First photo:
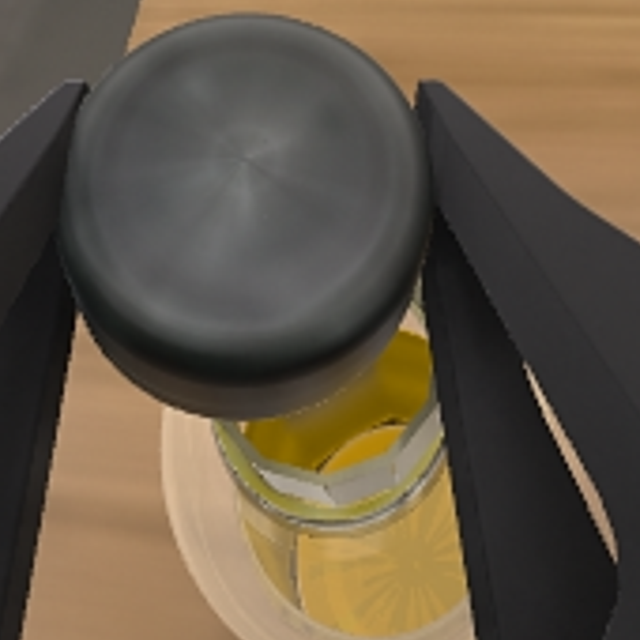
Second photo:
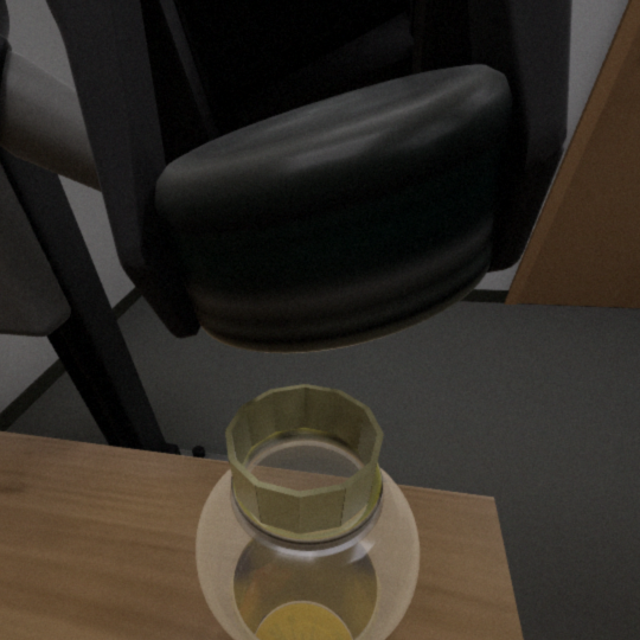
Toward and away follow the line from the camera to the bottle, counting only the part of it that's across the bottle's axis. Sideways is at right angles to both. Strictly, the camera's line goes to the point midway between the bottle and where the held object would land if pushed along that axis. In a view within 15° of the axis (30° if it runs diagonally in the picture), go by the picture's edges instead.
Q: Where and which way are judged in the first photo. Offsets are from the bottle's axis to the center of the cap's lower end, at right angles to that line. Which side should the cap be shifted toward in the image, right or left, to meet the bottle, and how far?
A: Right, 2.9 mm
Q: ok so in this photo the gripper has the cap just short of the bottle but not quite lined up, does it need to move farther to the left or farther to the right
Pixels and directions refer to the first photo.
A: farther to the right
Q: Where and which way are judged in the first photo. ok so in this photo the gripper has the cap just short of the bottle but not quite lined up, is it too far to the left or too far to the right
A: too far to the left
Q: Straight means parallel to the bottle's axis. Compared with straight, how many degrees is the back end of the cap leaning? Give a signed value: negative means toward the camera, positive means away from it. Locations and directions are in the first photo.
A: -5°
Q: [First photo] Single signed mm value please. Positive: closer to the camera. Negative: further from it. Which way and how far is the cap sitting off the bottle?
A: -4.2
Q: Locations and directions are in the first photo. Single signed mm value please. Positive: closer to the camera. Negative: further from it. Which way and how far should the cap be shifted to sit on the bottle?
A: 4.2
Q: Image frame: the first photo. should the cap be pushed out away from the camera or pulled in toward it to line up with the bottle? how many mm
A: pulled in toward the camera, 4.2 mm
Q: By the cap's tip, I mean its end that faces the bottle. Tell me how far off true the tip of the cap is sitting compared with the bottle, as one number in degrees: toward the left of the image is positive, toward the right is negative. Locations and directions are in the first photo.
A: 9°
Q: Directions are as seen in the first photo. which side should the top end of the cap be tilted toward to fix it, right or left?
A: left
